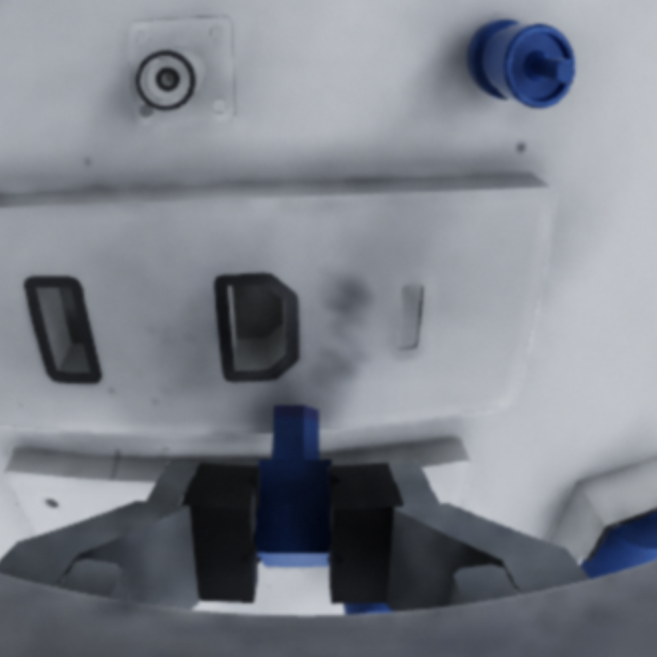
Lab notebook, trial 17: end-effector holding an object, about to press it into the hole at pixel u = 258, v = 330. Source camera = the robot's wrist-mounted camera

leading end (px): x=297, y=422
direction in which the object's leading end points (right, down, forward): [0.01, -0.69, 0.72]
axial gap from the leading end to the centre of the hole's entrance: 4.2 mm
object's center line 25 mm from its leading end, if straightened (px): x=309, y=525
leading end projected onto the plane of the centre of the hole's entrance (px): x=296, y=408
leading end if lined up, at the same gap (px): x=258, y=343
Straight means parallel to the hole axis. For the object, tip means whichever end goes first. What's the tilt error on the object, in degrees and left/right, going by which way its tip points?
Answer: 5° right
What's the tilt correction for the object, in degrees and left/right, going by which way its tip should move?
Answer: 5° left
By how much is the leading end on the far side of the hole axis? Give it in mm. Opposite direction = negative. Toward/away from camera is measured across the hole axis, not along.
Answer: 19.2
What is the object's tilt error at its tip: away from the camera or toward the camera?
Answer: The tip is off by 26° toward the camera.
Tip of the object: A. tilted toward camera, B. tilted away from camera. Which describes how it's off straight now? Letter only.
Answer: A
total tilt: 26°
